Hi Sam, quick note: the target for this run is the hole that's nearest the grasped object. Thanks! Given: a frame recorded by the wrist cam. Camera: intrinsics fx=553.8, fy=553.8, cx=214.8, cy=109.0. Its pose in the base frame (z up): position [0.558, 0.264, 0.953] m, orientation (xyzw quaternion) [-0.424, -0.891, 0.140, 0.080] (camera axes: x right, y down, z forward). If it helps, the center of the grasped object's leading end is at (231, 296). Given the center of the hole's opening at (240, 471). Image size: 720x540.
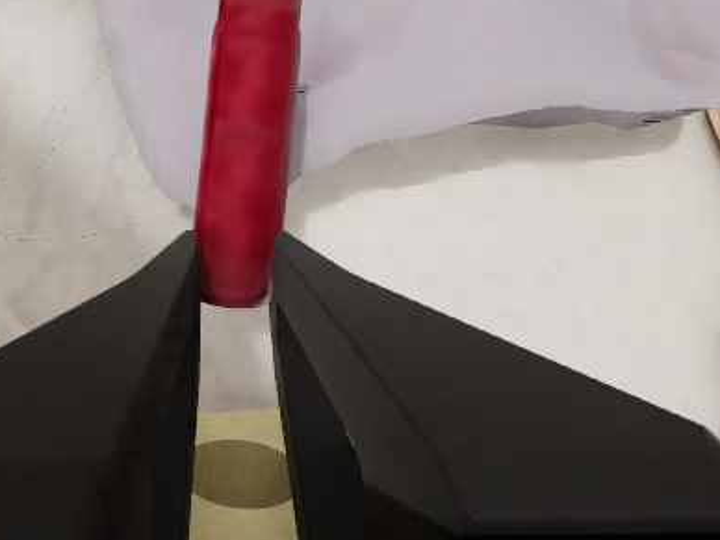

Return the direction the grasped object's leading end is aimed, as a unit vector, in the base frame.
[0.79, 0.52, -0.33]
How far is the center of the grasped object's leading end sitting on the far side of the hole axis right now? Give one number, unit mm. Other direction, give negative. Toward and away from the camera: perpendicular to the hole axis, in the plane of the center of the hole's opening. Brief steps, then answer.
Leading end at (231, 296), hole at (240, 471)
Gap along the axis ≈ 29.8 mm
Pushed straight in, it lands at (214, 461)
Its miss has a component of 5.5 px farther from the camera
Scale that way ≈ 3.32 px/mm
Offset = 5.5 / 3.32 = 1.7 mm
Final answer: 1.7
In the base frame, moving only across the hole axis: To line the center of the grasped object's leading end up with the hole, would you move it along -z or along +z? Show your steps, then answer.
Move right ≈ 4.9 mm, along [-0.53, 0.85, 0.07]
Move farther from the camera ≈ -1.7 mm, along [-0.28, -0.09, -0.96]
z: 4.9 × 0.07 + -1.7 × -0.96 = 2.0 mm
Final answer: +z
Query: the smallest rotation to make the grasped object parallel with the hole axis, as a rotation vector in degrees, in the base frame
[2, -3, 0]
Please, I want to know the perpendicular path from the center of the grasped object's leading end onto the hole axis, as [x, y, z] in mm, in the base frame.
[-2.1, 4.3, 2.0]
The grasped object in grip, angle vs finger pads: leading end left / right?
left
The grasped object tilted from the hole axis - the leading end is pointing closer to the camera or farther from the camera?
farther
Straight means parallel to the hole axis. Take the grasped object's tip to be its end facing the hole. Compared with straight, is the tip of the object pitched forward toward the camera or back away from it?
The tip is pitched back away from the camera.
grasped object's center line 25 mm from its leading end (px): (244, 161)
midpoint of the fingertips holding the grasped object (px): (233, 259)
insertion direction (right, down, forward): [-0.10, 0.99, -0.04]
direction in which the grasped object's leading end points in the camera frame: [-0.10, 1.00, 0.02]
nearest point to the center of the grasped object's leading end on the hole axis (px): (257, 302)
